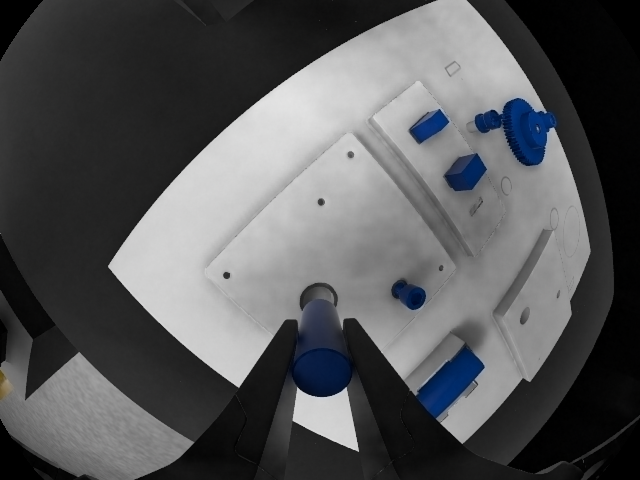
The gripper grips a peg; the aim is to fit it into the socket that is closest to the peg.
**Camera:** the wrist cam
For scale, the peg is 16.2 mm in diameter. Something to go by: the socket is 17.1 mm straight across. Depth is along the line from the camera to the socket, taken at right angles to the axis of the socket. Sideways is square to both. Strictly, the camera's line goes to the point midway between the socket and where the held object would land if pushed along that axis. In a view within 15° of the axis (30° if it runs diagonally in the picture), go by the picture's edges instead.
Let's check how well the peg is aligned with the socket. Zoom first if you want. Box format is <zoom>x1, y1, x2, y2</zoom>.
<zoom>240, 220, 410, 390</zoom>
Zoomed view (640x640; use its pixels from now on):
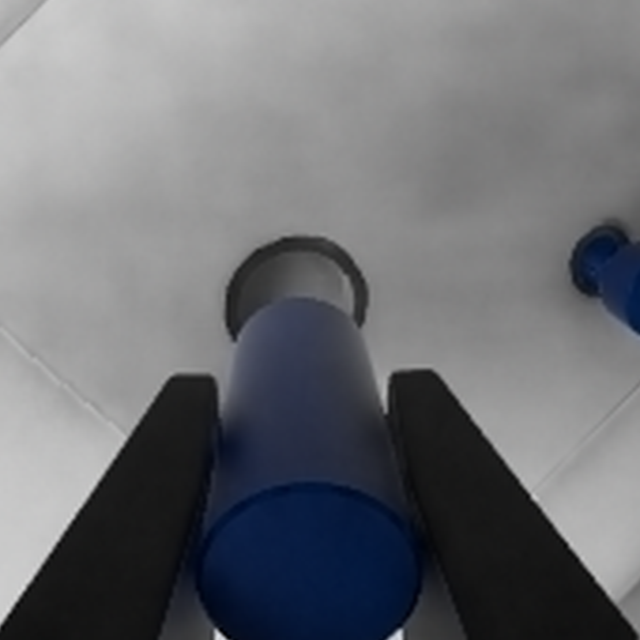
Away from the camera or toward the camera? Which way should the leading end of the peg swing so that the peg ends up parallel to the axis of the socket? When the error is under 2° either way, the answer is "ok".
toward
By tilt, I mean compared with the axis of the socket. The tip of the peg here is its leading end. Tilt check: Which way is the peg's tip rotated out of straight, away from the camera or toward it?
The tip is rotated 8° away from the camera.
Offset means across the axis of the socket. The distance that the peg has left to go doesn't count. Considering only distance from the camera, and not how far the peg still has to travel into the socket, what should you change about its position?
Move it farther from the camera
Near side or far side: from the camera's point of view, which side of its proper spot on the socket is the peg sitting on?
Near side
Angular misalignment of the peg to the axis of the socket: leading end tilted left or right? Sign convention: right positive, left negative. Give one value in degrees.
+7
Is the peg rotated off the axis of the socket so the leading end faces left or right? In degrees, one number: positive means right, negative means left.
+7
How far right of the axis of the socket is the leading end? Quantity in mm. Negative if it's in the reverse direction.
-2.8
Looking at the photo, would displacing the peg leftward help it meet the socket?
No
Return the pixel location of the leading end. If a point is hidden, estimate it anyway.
[300, 361]
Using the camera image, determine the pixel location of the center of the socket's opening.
[296, 307]
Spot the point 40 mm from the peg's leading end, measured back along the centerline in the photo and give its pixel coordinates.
[307, 524]
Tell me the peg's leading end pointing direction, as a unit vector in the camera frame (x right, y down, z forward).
[-0.01, -0.04, 1.00]
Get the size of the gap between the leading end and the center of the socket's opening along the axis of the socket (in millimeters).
24.7 mm
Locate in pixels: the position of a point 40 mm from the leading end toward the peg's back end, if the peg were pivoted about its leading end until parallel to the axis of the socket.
[394, 546]
